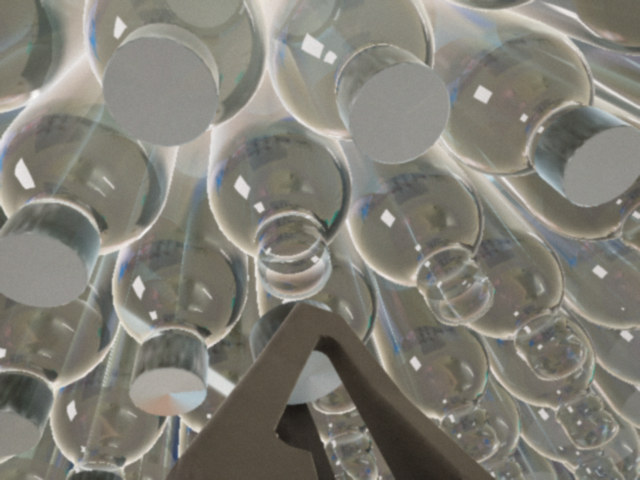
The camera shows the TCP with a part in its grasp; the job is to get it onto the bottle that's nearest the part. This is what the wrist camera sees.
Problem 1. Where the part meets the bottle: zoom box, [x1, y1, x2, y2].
[190, 210, 420, 440]
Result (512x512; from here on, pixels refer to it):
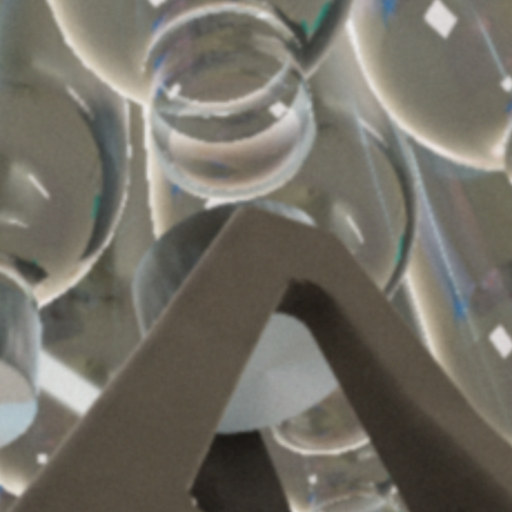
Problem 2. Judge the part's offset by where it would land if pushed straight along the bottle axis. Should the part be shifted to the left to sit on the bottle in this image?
No
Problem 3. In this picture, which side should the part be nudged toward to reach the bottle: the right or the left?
It should be nudged toward the right.
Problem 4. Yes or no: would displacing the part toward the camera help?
Yes
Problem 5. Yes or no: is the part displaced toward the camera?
No
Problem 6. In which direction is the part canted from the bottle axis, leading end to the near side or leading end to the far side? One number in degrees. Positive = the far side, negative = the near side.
-5
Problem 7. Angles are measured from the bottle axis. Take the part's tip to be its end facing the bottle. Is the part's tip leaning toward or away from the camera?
It's leaning toward the camera.
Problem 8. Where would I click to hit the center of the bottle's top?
(235, 139)
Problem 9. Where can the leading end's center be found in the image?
(229, 271)
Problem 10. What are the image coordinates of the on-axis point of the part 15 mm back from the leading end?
(259, 356)
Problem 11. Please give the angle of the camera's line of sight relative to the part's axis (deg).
51°
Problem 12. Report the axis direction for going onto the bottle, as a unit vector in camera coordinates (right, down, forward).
[-0.16, -0.56, 0.81]
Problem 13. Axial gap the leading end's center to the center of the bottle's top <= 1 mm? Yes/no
No
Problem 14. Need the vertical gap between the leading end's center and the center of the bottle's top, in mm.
17 mm
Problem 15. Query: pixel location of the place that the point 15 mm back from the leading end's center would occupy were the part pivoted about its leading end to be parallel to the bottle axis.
(242, 354)
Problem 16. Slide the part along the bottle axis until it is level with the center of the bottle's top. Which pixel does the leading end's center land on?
(217, 190)
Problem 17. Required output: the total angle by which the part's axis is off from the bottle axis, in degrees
10°
